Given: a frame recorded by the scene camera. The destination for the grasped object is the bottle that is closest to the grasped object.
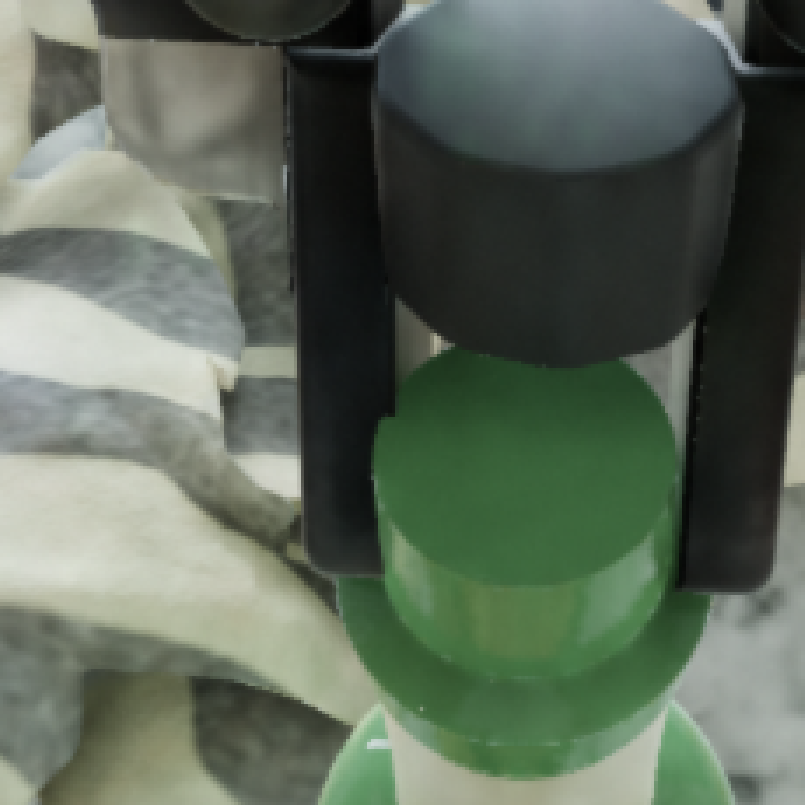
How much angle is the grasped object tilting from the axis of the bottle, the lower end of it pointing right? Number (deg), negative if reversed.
-1

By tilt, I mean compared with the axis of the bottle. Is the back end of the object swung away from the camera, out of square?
Yes

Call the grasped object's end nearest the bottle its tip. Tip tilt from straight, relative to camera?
10° toward the camera.

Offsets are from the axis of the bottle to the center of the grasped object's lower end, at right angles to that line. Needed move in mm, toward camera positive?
11.3 mm

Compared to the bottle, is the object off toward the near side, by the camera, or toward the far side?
Toward the far side, 11.3 mm.

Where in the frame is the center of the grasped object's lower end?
(552, 255)

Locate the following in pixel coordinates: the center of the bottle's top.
(525, 449)

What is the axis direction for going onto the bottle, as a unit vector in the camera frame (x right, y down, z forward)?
[-0.02, 0.60, 0.80]

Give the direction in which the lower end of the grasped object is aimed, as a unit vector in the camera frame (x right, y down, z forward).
[-0.04, 0.73, 0.68]

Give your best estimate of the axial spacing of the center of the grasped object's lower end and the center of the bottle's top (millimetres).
6.3 mm

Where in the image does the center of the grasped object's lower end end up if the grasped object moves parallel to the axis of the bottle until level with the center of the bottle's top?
(550, 313)

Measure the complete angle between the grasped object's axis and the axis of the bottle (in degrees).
10°
